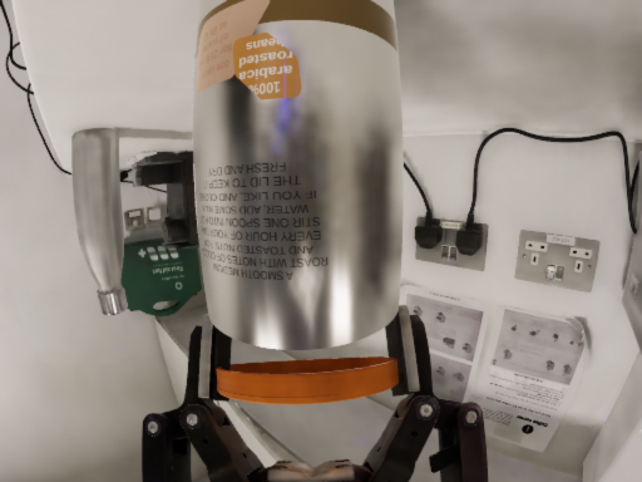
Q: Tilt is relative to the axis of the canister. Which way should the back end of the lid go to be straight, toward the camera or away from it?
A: Away from the camera, by 31°.
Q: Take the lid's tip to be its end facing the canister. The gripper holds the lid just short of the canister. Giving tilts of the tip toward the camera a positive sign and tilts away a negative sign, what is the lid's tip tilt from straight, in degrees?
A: -31°
